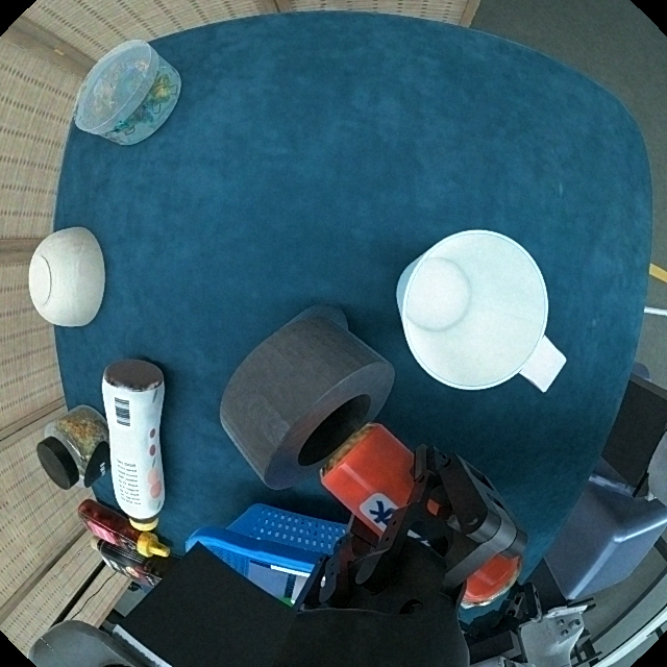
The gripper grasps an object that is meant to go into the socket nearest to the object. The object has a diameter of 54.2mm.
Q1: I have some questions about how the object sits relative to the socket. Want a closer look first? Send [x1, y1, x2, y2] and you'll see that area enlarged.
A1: [277, 277, 667, 667]
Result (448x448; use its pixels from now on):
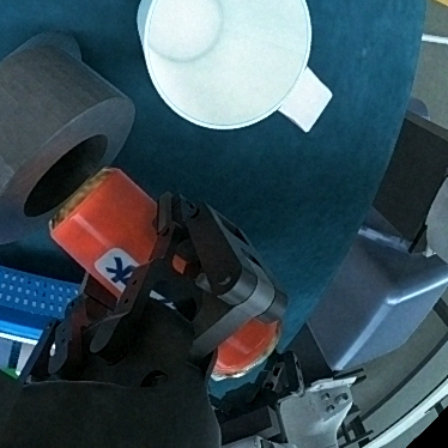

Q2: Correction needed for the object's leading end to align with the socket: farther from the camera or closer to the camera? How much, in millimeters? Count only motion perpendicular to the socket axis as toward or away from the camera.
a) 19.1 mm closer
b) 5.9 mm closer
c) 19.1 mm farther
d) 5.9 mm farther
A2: a

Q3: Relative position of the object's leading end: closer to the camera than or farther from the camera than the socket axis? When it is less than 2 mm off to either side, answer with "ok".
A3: farther
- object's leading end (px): (77, 195)
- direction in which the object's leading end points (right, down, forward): [-0.70, -0.64, 0.30]
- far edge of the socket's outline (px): (78, 188)
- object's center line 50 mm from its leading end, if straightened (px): (141, 255)
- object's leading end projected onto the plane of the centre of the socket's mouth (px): (71, 189)

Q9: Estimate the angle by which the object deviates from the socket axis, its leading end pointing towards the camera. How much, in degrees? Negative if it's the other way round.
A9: 13
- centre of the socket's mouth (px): (67, 178)
